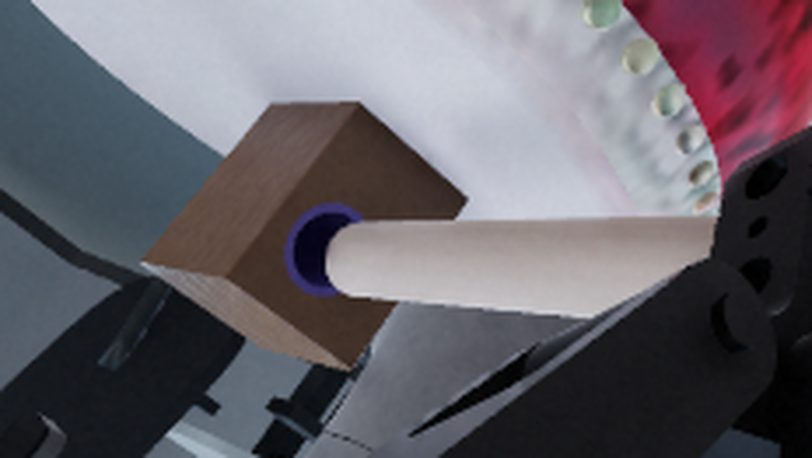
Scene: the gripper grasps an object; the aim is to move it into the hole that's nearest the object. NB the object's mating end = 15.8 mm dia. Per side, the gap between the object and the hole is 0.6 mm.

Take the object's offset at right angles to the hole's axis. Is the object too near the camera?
Yes

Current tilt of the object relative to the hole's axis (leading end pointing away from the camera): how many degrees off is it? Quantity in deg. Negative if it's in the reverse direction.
8

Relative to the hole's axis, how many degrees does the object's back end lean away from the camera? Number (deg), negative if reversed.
-8

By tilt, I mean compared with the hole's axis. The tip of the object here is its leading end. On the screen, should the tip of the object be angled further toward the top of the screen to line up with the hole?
Yes

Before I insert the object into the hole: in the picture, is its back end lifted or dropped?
Lifted

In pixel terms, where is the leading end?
[358, 259]

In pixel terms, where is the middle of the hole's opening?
[329, 249]

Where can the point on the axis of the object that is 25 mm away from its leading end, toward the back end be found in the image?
[404, 260]

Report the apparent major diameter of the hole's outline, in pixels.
78

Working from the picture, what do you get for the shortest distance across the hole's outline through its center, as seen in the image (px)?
69

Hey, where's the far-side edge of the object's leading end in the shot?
[392, 263]

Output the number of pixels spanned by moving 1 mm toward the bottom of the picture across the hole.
4.5

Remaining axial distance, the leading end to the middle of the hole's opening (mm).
18.1 mm

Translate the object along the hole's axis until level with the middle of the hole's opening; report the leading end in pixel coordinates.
[318, 253]

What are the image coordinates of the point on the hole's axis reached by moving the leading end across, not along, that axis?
[369, 255]
